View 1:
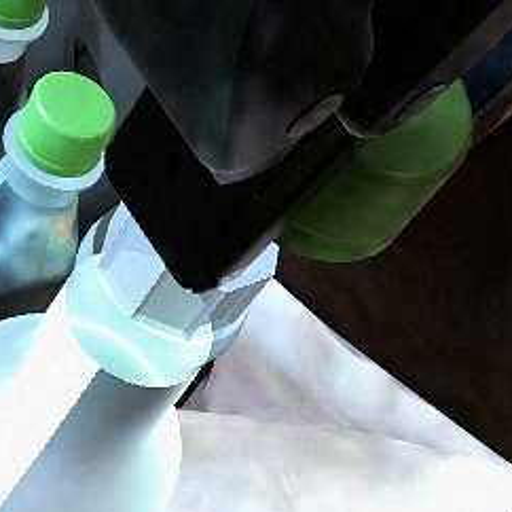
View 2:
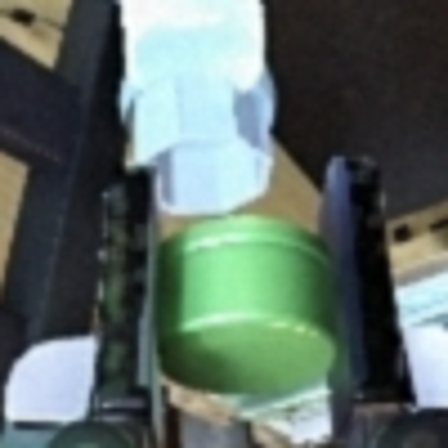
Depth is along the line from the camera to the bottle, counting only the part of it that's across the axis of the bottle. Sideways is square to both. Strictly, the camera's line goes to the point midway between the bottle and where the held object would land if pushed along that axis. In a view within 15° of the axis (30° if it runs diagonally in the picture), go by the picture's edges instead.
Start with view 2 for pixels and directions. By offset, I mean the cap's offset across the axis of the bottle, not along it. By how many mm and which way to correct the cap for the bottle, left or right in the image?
5.0 mm left
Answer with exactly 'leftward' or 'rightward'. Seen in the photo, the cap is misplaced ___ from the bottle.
rightward
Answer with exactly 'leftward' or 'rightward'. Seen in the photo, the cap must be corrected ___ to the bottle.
leftward
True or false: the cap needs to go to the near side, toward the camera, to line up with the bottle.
True
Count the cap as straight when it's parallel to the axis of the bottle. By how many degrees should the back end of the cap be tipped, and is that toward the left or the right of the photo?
3°, toward the right.
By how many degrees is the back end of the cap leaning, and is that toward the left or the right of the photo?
3°, toward the left.
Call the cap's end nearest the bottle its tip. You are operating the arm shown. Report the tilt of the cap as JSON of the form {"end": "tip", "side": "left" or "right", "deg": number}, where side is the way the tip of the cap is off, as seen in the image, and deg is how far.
{"end": "tip", "side": "right", "deg": 3}
